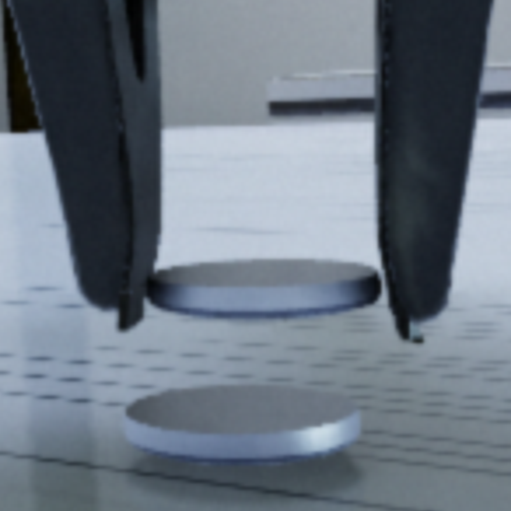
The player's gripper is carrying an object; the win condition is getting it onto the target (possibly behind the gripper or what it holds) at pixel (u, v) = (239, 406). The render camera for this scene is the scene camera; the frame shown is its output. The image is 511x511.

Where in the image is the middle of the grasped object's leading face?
x=262, y=307
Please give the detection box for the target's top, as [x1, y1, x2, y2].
[125, 383, 358, 433]
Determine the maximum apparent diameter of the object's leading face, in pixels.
231
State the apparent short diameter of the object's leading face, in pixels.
32
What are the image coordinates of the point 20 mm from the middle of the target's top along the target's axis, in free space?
x=225, y=177
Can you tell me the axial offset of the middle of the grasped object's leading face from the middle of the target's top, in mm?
8.3
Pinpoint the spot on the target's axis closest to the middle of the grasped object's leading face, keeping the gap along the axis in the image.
x=233, y=312
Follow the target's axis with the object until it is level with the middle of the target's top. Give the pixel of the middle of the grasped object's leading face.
x=268, y=401
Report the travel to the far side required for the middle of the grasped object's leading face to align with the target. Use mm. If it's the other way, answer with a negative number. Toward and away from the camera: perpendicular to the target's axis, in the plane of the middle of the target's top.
-1.9
